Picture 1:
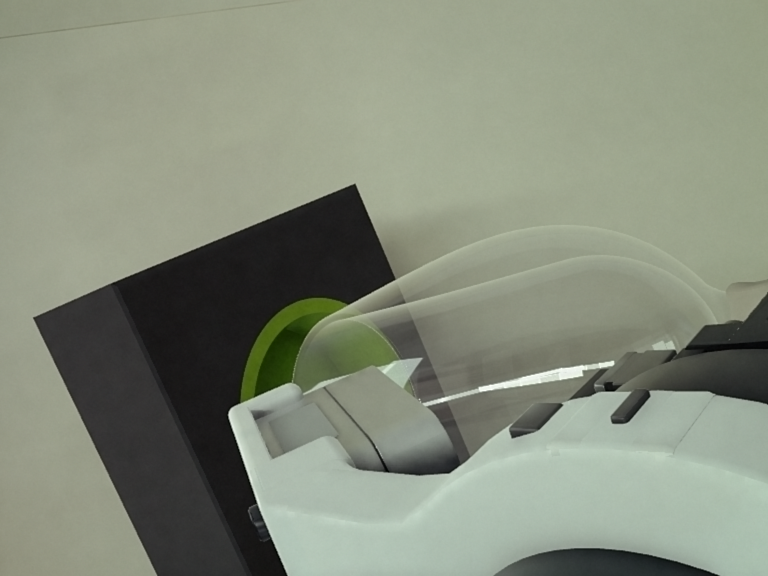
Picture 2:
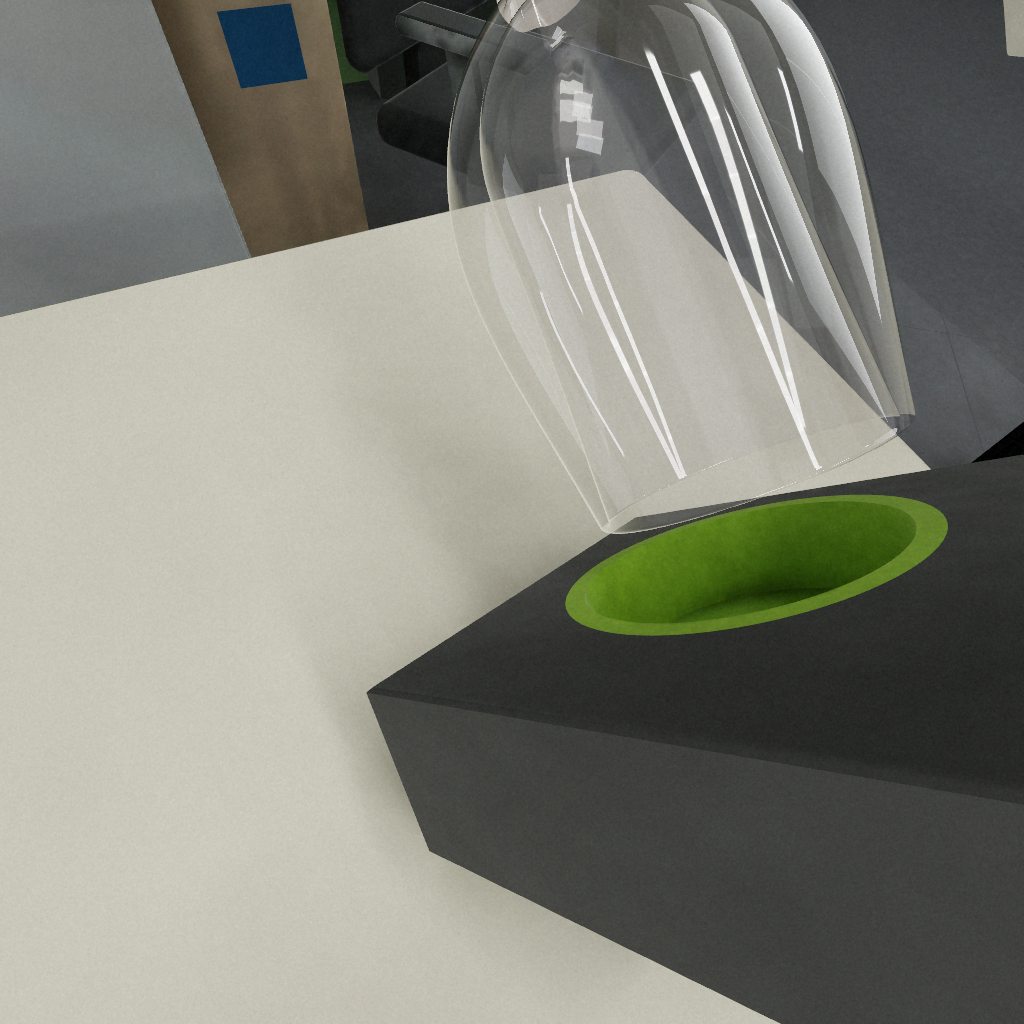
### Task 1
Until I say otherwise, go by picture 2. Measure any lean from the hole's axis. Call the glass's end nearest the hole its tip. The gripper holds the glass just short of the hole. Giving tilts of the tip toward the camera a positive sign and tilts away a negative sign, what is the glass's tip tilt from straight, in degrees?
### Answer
+2°
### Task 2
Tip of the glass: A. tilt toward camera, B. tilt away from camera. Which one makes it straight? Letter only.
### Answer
B
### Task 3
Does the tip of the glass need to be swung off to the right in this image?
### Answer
No.
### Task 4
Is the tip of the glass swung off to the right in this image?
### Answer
Yes.
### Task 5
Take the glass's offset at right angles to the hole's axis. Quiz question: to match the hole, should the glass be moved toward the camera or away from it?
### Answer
Away from it
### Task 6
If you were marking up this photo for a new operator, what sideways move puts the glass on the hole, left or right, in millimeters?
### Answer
Left, 6.0 mm
